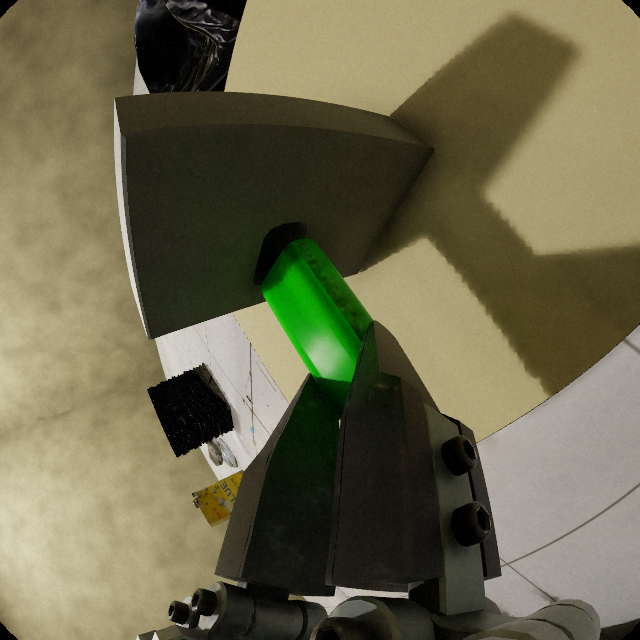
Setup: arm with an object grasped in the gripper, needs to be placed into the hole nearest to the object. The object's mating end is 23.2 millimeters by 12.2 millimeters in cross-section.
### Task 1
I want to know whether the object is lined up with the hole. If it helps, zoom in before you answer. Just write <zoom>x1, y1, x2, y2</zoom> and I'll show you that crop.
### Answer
<zoom>220, 170, 460, 410</zoom>
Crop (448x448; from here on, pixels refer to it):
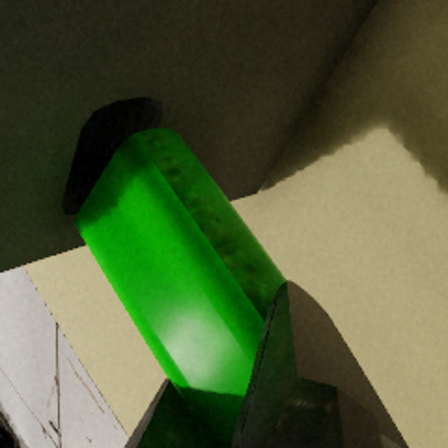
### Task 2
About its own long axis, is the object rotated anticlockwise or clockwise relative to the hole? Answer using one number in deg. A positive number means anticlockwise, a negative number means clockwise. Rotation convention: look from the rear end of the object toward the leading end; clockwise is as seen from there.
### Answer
-13
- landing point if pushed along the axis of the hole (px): (114, 166)
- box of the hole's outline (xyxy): [61, 97, 163, 214]
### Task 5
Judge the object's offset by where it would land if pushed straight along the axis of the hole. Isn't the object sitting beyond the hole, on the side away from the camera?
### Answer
Yes
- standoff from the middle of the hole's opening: 3 mm
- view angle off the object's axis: 62 deg
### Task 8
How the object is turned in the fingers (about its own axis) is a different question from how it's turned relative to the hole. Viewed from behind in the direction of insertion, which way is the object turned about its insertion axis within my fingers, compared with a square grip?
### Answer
Anticlockwise
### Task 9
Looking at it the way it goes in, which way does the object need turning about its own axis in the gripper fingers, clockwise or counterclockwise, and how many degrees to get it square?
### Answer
11° clockwise
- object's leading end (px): (124, 180)
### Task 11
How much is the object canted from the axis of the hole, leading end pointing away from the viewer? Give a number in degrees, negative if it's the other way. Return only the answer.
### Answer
-3
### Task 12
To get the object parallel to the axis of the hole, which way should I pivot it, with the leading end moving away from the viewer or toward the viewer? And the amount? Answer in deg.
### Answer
away, 3 deg
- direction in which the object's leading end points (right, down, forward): [-0.54, -0.80, 0.28]
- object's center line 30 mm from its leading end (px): (229, 335)
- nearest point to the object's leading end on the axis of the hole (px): (120, 174)
